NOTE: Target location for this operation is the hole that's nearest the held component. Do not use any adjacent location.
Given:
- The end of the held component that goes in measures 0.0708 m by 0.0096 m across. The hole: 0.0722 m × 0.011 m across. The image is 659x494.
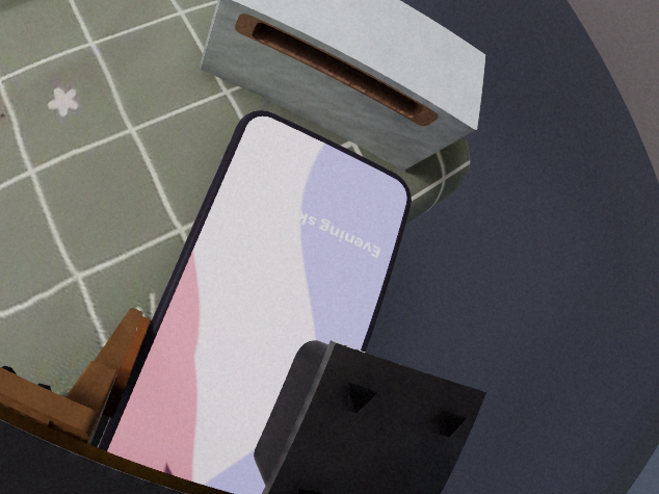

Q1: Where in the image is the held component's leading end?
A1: (333, 145)

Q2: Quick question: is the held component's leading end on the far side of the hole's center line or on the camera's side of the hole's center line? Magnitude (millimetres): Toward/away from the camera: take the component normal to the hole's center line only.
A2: 8.5 mm to the far side

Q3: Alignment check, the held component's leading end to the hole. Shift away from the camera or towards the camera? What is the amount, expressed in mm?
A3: 8.5 mm towards

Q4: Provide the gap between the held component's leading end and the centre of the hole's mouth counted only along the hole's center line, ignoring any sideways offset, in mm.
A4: 27.5

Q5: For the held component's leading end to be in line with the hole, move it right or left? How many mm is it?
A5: 6.4 mm left

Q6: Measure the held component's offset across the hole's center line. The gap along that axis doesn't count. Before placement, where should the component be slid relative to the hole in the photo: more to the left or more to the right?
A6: It should be slid more to the left.

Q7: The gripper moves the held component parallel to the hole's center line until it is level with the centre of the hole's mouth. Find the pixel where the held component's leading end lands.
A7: (352, 88)

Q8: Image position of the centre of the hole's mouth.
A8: (340, 70)

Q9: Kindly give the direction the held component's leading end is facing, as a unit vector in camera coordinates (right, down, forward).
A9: [0.38, -0.89, 0.25]

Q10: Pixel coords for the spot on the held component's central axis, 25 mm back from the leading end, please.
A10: (312, 206)

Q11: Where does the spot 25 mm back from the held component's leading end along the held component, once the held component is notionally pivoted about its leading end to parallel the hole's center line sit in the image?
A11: (312, 206)

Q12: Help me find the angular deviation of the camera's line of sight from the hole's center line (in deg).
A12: 52.9
